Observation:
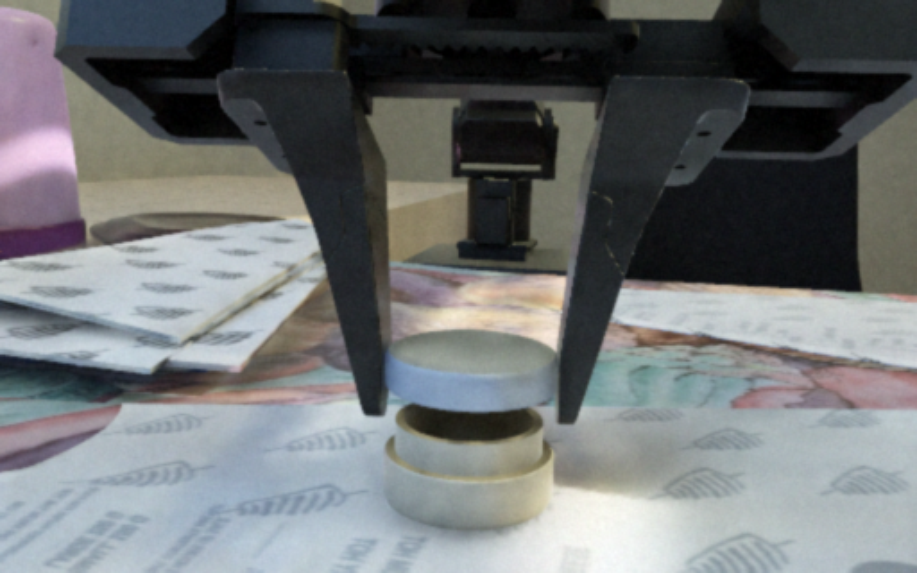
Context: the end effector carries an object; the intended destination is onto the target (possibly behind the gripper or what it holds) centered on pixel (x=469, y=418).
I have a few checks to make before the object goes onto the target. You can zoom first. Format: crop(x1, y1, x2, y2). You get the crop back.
crop(340, 280, 590, 530)
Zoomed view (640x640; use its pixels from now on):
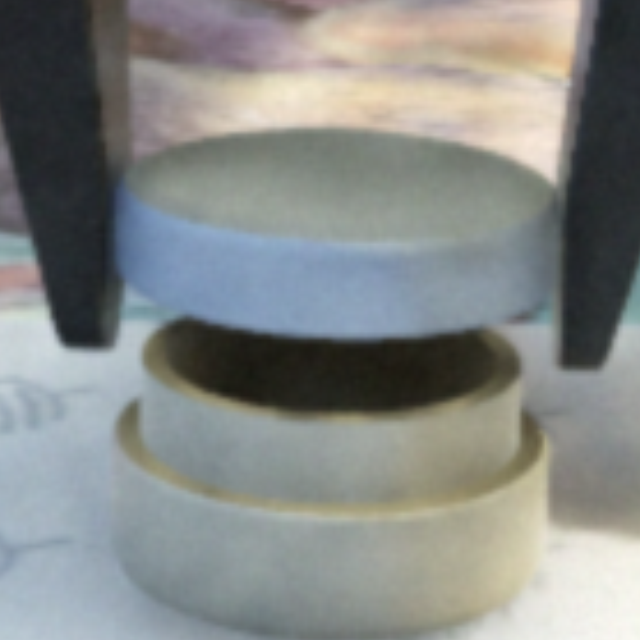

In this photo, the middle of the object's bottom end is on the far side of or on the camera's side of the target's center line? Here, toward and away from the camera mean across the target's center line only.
Far side

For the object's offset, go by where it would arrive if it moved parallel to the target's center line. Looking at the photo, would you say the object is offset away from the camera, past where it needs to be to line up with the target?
Yes

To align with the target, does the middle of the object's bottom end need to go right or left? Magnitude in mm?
0.2 mm left
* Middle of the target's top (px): (331, 354)
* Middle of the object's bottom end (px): (336, 267)
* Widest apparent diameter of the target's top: 381 px
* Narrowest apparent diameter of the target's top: 126 px
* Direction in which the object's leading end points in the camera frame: [-0.03, 0.98, 0.18]
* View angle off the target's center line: 71°
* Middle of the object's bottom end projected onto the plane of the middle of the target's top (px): (333, 343)
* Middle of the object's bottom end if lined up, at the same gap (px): (333, 277)
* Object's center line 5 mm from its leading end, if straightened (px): (337, 213)
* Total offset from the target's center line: 2.9 mm
